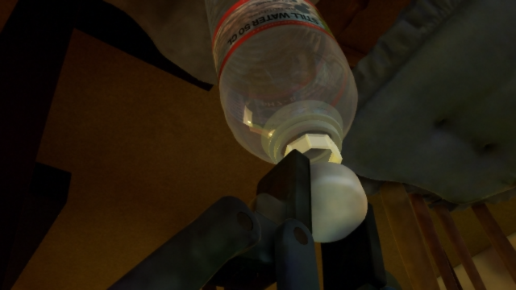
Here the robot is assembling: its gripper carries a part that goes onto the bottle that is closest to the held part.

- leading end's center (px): [322, 195]
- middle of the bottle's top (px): [314, 166]
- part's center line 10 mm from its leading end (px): [328, 211]
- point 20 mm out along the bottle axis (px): [328, 203]
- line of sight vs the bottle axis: 47°
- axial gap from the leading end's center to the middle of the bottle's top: 1.9 cm
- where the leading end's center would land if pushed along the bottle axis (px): [309, 160]

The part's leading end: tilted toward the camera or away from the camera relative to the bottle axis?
away

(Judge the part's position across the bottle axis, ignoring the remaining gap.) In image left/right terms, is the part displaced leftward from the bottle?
Yes

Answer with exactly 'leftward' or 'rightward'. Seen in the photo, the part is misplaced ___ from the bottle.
leftward

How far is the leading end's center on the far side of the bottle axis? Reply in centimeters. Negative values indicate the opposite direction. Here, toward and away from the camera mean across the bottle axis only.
-0.4

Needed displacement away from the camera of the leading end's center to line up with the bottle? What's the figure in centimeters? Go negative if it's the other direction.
0.4
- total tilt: 15°
